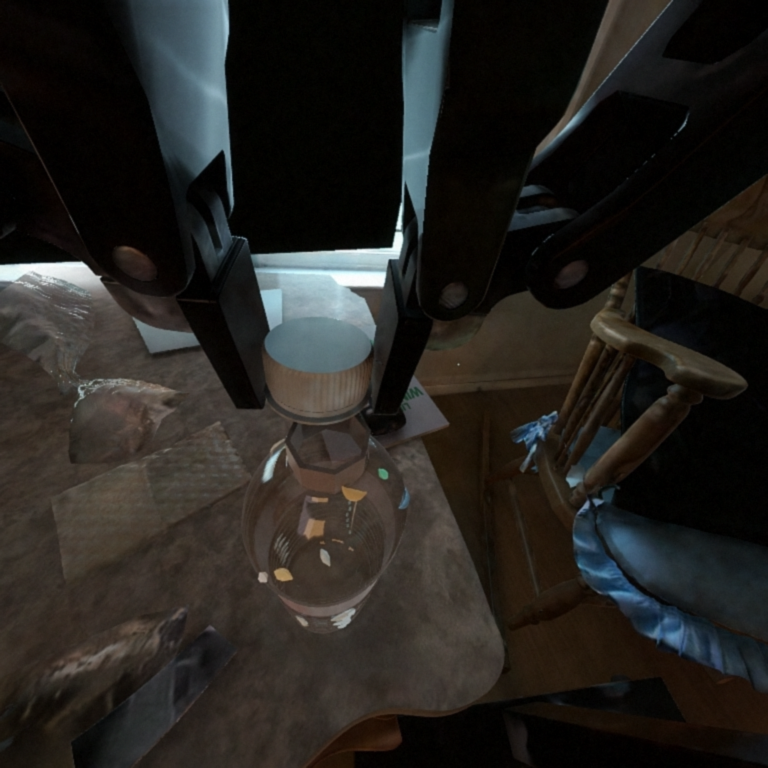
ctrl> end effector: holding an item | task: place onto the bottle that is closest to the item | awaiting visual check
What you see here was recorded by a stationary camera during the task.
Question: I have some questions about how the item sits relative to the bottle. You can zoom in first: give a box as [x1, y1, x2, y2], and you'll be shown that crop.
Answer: [220, 280, 410, 470]
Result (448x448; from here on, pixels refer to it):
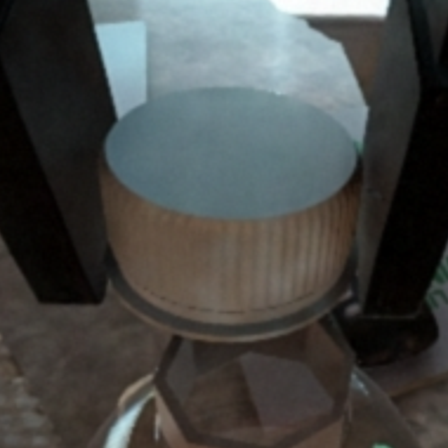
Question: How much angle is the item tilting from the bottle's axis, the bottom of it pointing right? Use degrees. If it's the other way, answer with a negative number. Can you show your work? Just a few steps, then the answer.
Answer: Bottom at (236, 250)
10 mm back along its center line: (236, 185)
If it were straight, that would be at (235, 189)
The difference has a component of 1.5 px right
At about 8.92 px/mm, that's 1.5 / 8.92 = 0.2 mm
Its top leans asin(0.2 / 10) = 1° that way, so its bottom points left
Answer: -1
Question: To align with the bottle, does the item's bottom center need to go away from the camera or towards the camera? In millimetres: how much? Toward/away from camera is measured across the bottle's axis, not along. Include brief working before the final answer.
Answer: Bottom at (236, 250), bottle at (258, 366)
Gap along the axis ≈ 8.2 mm
Pushed straight on, it lands at (238, 293)
Its miss has a component of 73.7 px away from the camera
Scale that way ≈ 6.19 px/mm
Offset = 73.7 / 6.19 = 11.9 mm
Answer: towards, 11.9 mm
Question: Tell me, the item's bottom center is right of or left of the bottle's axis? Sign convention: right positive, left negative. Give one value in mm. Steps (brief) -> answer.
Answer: Bottom at (236, 250), bottle at (258, 366)
Gap along the axis ≈ 8.2 mm
Pushed straight on, it lands at (238, 293)
Its miss has a component of 19.1 px left
Scale that way ≈ 7.98 px/mm
Offset = 19.1 / 7.98 = 2.4 mm
Answer: -2.4
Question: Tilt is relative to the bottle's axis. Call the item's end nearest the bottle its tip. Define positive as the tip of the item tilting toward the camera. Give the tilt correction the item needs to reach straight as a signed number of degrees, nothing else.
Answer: -4
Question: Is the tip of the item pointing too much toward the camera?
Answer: Yes
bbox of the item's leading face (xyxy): [104, 179, 357, 343]
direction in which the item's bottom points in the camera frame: [-0.15, 0.76, 0.64]
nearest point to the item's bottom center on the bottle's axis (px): (258, 324)
